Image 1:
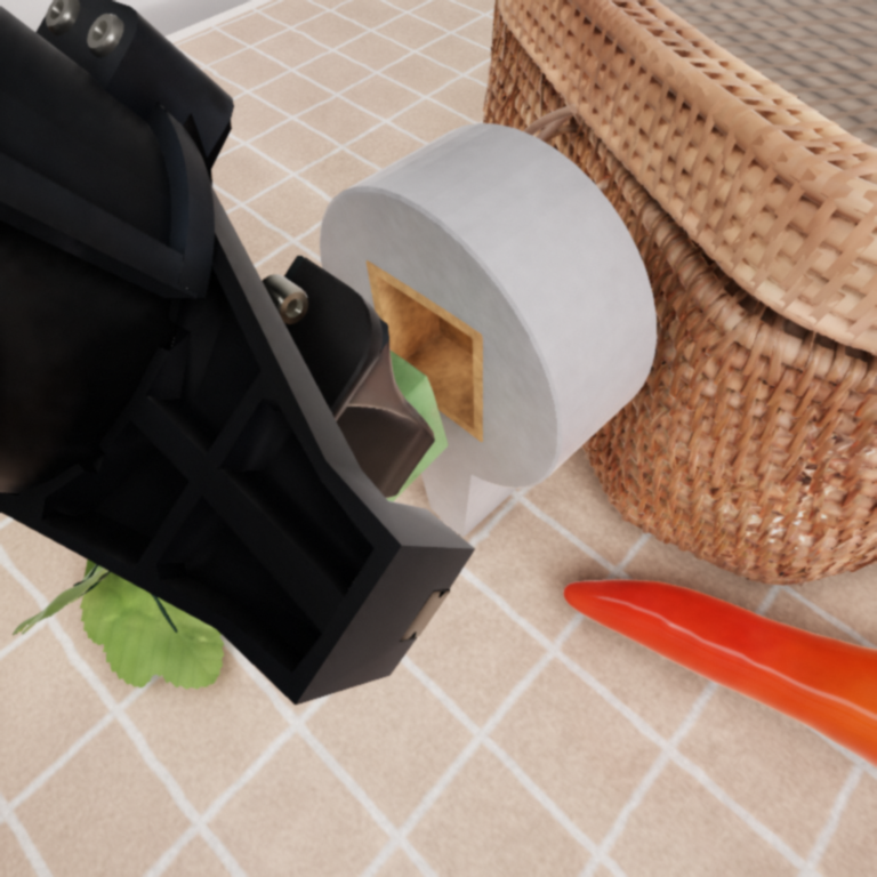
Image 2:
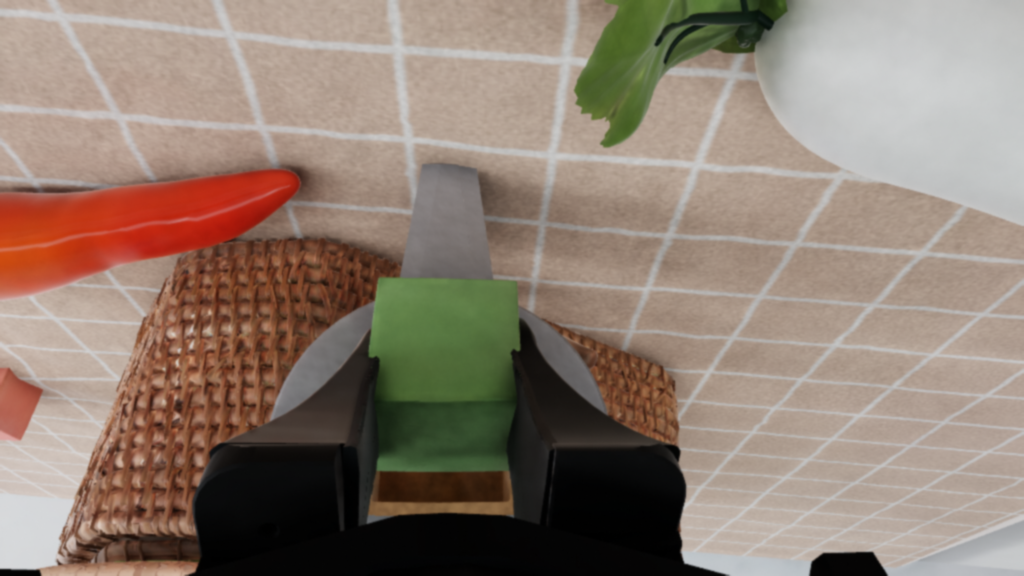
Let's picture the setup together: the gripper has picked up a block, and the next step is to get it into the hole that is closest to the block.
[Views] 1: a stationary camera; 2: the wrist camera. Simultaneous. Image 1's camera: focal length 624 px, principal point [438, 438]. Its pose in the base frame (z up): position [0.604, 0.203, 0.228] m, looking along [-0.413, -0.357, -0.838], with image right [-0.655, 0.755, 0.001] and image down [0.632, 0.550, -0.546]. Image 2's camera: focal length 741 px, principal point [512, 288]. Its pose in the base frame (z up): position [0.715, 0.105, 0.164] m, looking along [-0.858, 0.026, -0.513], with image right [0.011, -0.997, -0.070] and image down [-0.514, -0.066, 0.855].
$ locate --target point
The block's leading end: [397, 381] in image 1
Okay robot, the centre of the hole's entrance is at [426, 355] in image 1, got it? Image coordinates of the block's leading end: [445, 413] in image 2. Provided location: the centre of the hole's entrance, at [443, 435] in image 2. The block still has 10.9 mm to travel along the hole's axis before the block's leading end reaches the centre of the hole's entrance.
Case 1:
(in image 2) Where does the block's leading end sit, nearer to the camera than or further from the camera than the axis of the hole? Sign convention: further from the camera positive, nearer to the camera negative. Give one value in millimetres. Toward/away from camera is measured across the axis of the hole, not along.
+2.2
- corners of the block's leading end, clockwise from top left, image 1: [338, 312], [428, 375], [451, 444], [373, 385]
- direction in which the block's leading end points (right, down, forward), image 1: [0.68, -0.69, 0.25]
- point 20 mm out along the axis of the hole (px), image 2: [444, 408]
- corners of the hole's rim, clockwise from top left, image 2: [380, 372], [507, 374], [511, 502], [371, 502]
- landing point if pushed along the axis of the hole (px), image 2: [445, 427]
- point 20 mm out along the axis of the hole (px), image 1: [372, 395]
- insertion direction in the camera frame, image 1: [0.72, -0.58, 0.38]
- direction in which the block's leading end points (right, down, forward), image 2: [-0.07, 0.64, 0.76]
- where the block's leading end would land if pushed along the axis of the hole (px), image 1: [426, 359]
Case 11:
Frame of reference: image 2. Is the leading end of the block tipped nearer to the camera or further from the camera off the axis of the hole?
nearer
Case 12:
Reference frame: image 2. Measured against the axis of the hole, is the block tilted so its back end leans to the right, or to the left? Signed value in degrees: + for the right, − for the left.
-2
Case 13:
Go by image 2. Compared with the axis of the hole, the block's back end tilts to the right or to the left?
left
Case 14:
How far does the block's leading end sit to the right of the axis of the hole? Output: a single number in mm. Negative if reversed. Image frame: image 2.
+0.3
